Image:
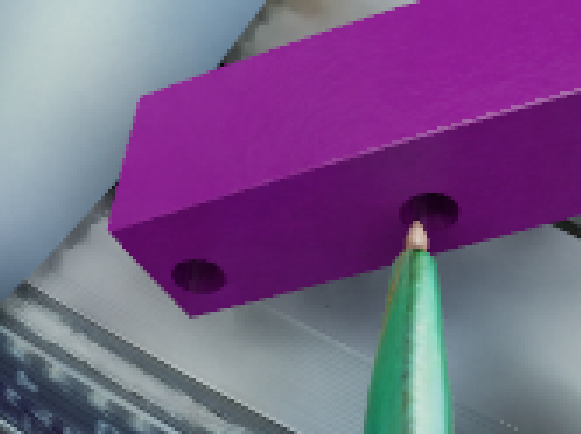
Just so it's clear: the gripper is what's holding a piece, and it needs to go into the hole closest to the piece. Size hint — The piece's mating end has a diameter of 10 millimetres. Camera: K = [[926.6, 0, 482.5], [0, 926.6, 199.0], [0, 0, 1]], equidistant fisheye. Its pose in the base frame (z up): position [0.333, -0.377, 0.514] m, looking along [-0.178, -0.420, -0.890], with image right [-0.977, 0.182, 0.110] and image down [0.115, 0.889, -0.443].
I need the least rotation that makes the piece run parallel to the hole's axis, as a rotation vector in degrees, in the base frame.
[7, -2, 4]
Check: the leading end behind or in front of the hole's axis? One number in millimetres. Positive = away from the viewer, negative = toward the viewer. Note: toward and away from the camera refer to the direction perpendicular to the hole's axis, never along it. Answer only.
0
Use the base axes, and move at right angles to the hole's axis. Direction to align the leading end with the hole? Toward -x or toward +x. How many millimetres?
-x, 2 mm
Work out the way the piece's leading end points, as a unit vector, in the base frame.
[-0.20, -0.97, -0.14]
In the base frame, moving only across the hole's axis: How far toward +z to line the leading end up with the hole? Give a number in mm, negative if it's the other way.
0
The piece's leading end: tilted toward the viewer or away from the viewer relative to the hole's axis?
Toward
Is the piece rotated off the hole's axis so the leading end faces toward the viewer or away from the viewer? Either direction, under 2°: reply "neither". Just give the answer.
Toward
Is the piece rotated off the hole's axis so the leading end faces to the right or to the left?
Right
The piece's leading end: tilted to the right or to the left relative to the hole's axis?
Right
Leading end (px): (417, 222)
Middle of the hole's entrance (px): (429, 213)
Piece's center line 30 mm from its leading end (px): (411, 367)
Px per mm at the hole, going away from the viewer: 3.5
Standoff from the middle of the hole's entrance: 2 mm
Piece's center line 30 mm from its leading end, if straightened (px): (425, 356)
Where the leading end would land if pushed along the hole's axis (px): (416, 213)
